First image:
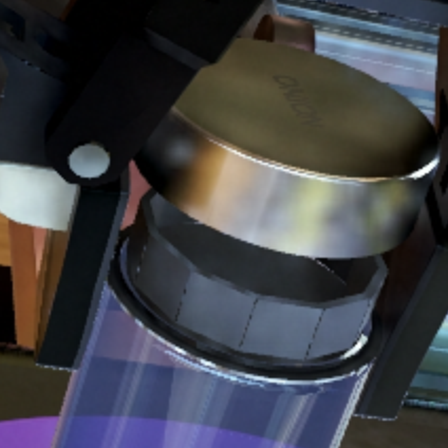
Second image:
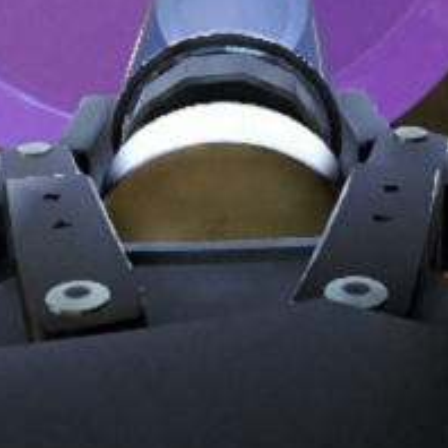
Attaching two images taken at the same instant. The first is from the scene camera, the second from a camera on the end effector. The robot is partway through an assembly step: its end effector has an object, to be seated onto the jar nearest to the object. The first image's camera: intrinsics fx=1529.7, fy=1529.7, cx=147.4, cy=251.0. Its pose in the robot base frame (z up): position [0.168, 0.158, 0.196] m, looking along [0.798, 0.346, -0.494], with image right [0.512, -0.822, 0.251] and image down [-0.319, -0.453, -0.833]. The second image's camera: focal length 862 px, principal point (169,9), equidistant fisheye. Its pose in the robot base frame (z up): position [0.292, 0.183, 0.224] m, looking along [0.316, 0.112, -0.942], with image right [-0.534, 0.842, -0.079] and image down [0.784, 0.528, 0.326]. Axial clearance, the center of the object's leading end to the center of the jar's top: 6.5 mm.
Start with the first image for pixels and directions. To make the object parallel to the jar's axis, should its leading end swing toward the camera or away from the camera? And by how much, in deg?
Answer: toward, 0.3 deg
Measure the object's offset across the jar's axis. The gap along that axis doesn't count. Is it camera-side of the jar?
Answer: No.
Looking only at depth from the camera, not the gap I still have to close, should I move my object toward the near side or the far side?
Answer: Toward the near side.
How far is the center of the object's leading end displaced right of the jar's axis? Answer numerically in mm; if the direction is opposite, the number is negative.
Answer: -1
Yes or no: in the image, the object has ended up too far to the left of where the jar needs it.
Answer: Yes
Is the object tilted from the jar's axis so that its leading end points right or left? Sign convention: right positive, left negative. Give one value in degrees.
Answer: 0.9
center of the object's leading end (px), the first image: (273,177)
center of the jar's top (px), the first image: (264,233)
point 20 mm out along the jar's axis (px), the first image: (305,113)
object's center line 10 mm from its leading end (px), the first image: (292,118)
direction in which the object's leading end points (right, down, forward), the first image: [-0.24, 0.83, 0.50]
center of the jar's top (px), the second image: (225,169)
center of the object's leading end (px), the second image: (224,216)
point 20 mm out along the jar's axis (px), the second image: (222,233)
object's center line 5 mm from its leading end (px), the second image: (224,232)
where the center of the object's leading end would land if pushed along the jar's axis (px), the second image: (225,196)
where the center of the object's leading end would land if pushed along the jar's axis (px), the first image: (260,215)
